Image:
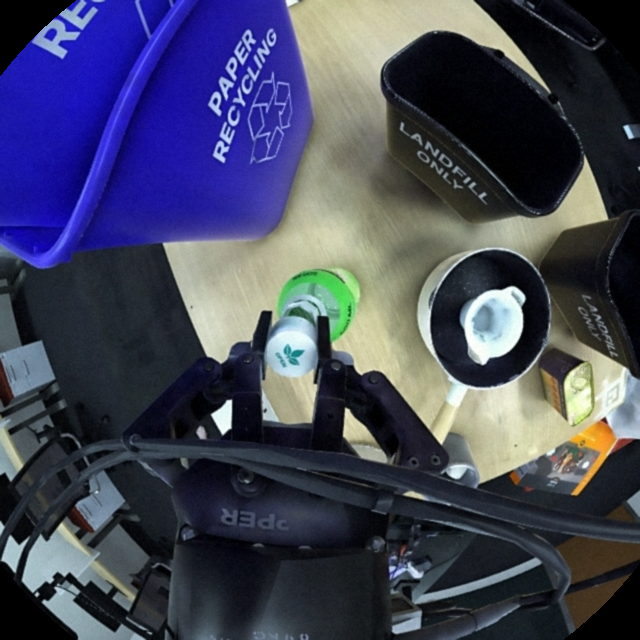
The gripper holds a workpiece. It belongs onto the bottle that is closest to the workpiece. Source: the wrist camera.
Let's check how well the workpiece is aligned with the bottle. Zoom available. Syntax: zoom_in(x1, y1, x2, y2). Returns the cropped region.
zoom_in(250, 270, 360, 380)
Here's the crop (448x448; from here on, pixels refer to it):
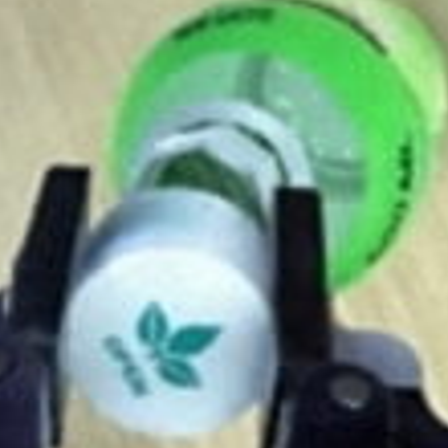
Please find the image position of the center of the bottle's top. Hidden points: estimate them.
(191, 215)
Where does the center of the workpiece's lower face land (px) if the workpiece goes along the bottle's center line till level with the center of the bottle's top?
(190, 265)
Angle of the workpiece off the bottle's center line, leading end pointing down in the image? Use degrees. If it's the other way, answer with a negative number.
-12
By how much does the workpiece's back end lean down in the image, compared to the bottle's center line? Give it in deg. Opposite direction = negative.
12
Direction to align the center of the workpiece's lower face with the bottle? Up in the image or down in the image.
up
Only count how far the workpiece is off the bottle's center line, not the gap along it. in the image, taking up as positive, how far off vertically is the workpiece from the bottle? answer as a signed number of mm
-8.1 mm
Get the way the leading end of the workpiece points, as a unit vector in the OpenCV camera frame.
[-0.05, -0.39, 0.92]
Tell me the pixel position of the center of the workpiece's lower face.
(176, 279)
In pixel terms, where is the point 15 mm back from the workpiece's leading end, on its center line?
(171, 328)
